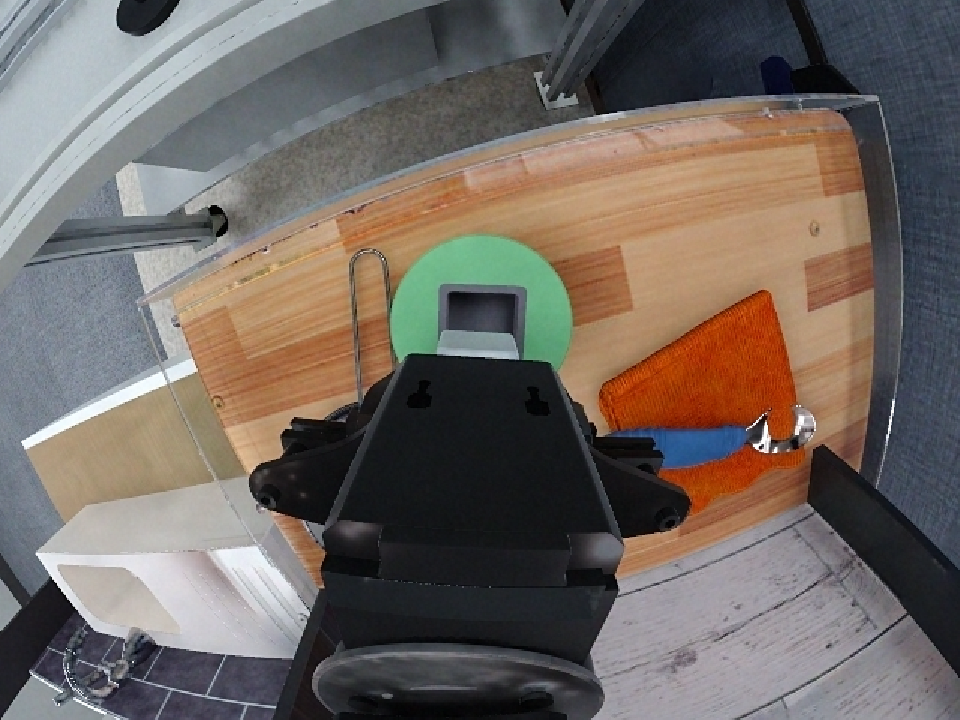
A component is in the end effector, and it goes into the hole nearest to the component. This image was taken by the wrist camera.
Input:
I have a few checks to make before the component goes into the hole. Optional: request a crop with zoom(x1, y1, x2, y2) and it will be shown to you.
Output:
zoom(370, 270, 570, 470)
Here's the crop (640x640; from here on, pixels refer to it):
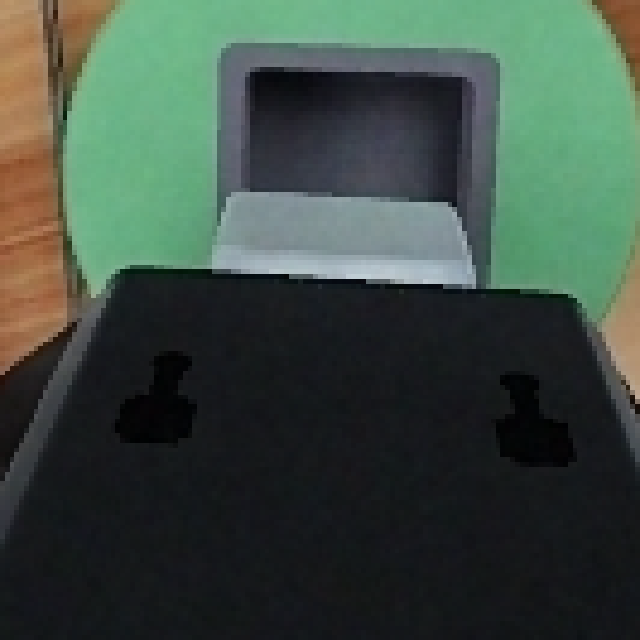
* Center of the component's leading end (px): (335, 303)
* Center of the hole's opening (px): (355, 184)
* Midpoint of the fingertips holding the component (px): (331, 378)
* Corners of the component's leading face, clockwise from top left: (227, 187), (458, 201), (439, 413), (219, 400)
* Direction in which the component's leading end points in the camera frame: [0.00, -0.31, 0.95]

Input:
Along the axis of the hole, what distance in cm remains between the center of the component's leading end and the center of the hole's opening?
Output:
Unclear from nearly end-on: about 0.6 to 2.3 cm. A look from the side would settle it.
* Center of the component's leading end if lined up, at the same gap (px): (356, 205)
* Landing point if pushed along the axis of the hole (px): (336, 276)

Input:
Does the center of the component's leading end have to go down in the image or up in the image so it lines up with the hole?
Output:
Up

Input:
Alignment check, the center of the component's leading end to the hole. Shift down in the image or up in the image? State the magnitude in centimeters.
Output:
Up, 1.1 cm

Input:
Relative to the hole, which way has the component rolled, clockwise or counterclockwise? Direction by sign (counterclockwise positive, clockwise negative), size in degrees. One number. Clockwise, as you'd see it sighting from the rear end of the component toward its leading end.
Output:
-2

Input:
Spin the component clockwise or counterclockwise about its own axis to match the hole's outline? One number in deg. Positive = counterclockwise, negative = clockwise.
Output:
2
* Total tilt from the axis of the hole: 1°
